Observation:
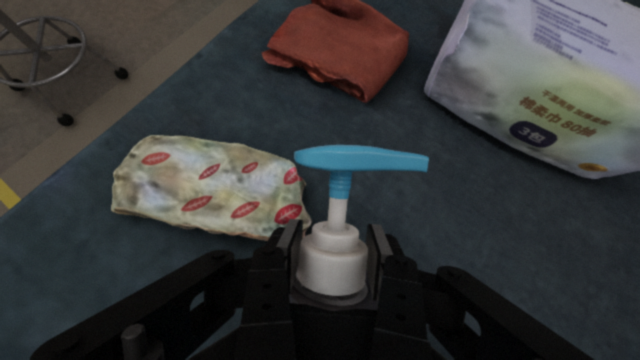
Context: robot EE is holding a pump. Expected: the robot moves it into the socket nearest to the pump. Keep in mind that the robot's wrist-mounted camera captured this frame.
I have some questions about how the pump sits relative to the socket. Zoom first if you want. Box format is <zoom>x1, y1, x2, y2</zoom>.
<zoom>200, 80, 480, 360</zoom>
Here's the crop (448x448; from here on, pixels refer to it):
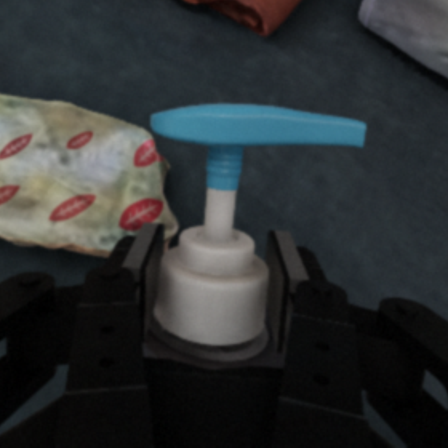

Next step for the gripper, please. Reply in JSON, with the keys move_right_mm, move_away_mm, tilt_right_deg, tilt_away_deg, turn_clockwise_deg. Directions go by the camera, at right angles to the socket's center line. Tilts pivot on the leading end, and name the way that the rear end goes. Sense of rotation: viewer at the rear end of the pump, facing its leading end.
{"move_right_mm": -1.1, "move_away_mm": 6.2, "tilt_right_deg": 7, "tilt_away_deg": -2, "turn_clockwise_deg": 0}
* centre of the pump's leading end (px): (209, 314)
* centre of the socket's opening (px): (205, 318)
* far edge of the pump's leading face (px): (215, 291)
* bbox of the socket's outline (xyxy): [153, 291, 257, 352]
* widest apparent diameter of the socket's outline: 107 px
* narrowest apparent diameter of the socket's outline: 56 px
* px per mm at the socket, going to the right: 2.9
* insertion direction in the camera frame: [-0.20, 0.96, 0.20]
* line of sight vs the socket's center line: 60°
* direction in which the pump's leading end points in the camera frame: [-0.08, 0.98, 0.15]
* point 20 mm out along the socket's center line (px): (217, 265)
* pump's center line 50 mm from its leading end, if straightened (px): (244, 169)
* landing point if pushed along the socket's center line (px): (206, 329)
